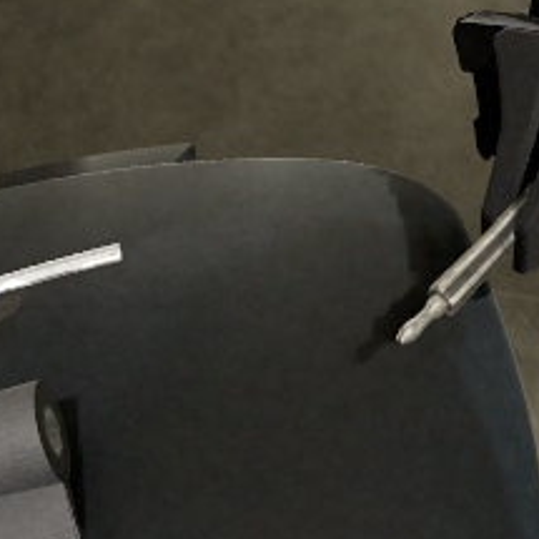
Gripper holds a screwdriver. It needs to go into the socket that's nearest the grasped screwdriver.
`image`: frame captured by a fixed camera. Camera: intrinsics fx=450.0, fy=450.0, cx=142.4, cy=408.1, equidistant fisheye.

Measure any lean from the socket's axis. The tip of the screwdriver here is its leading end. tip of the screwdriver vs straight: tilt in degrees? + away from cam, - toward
-7°

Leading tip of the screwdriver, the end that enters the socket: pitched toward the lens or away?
Toward the lens

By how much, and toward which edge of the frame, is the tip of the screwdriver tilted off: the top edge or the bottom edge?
23° toward the bottom edge

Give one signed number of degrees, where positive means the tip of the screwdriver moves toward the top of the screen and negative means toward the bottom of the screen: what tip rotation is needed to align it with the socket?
23
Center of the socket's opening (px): [53, 431]
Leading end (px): [398, 342]
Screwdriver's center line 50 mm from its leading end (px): [509, 229]
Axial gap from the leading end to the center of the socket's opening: 65.1 mm
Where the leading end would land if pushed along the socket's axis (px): [48, 430]
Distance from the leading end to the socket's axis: 3.1 mm
